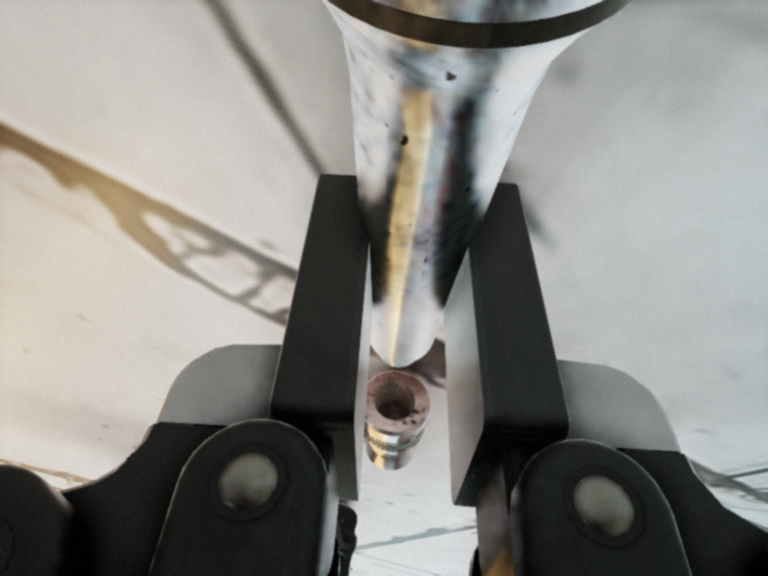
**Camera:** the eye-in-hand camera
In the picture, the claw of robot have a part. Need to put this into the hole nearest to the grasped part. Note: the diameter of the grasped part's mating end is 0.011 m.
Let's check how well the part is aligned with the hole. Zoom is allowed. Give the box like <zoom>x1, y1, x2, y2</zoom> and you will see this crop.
<zoom>320, 200, 580, 460</zoom>
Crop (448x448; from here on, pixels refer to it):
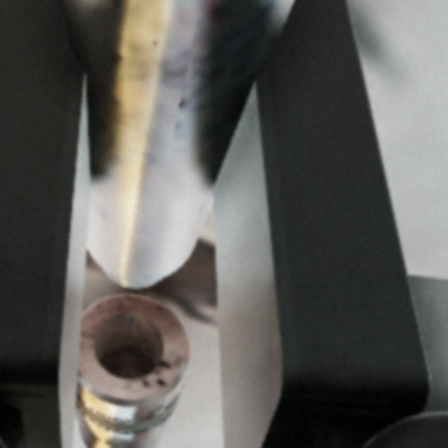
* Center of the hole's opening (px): (128, 345)
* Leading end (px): (135, 251)
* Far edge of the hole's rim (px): (131, 313)
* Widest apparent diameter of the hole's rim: 71 px
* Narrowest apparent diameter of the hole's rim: 65 px
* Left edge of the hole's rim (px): (93, 342)
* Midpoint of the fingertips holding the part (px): (160, 68)
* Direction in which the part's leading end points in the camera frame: [-0.01, 0.36, 0.93]
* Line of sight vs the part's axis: 15°
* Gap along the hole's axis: 34.5 mm
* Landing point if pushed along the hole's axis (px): (126, 353)
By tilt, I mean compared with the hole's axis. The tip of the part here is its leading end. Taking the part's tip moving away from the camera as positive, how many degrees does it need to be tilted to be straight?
-17°
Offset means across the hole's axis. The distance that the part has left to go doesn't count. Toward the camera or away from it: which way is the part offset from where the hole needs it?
Toward
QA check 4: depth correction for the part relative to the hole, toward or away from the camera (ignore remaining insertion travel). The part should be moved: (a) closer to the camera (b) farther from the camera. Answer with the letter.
b
